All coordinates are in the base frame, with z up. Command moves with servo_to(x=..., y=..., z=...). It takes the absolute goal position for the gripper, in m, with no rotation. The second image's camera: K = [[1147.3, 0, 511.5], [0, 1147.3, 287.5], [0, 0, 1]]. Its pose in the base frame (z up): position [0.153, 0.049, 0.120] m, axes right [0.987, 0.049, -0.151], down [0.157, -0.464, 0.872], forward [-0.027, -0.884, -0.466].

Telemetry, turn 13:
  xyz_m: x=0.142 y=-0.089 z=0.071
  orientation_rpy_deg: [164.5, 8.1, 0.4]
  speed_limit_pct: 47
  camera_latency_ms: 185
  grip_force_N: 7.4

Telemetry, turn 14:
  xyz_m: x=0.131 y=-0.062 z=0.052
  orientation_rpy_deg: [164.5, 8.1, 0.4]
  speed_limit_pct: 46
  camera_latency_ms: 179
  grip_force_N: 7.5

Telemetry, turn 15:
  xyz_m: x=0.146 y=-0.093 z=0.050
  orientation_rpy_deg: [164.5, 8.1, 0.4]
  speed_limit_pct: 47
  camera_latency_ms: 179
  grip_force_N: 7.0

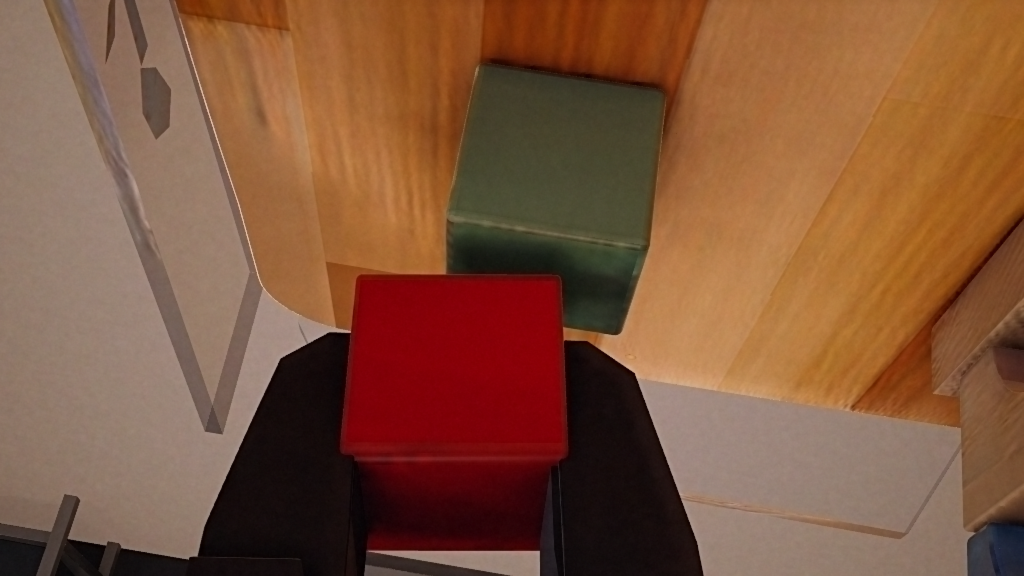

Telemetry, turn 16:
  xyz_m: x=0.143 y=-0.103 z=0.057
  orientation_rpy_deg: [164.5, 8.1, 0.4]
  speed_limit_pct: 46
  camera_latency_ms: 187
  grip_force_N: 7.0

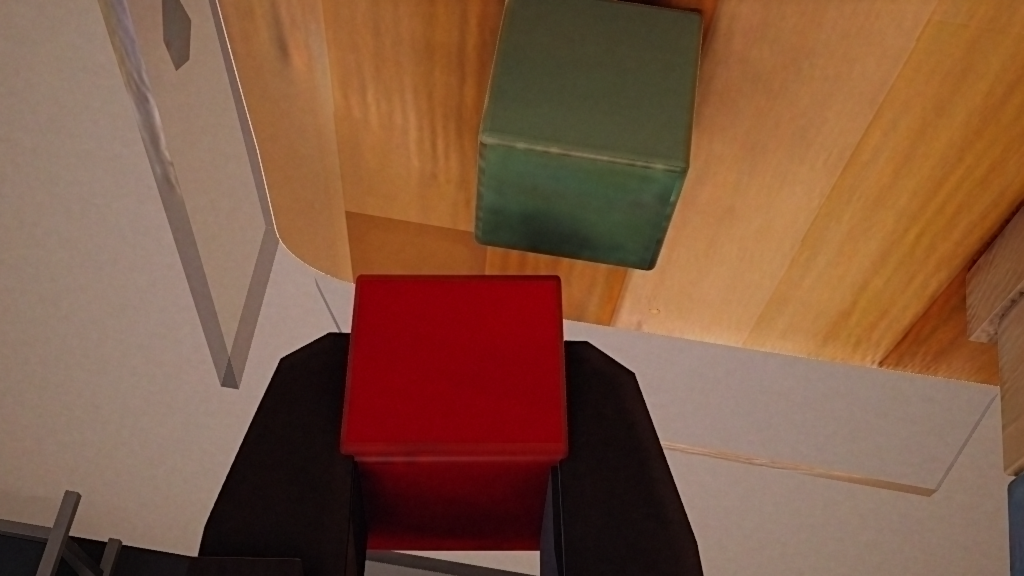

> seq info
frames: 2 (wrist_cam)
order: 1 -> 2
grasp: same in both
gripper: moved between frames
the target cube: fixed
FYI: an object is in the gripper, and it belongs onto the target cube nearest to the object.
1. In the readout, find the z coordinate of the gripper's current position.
0.057 m

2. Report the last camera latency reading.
187 ms

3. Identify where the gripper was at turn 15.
x=0.146 y=-0.093 z=0.050
